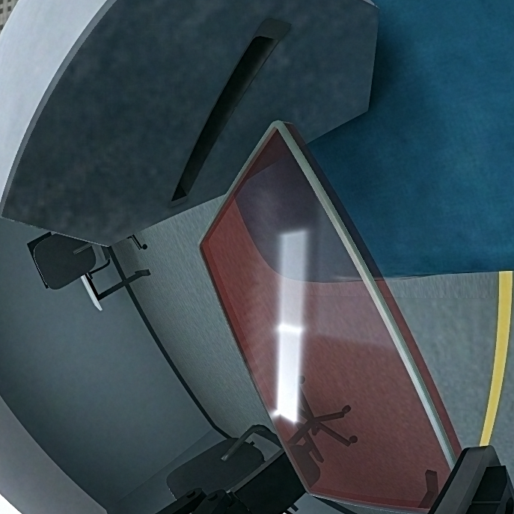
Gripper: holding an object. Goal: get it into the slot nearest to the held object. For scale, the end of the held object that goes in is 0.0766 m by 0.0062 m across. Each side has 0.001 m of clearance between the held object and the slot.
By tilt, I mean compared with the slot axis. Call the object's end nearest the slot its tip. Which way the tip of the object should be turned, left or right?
It should be turned to the left.
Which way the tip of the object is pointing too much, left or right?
It points too much to the right.
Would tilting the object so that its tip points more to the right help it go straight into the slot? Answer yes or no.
no
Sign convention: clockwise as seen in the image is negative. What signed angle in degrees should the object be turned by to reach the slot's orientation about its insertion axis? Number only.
3
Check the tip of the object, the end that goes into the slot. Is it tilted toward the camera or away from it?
Away from it
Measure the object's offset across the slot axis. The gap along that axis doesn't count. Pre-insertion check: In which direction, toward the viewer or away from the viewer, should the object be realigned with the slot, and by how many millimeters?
Toward the viewer, 20 mm
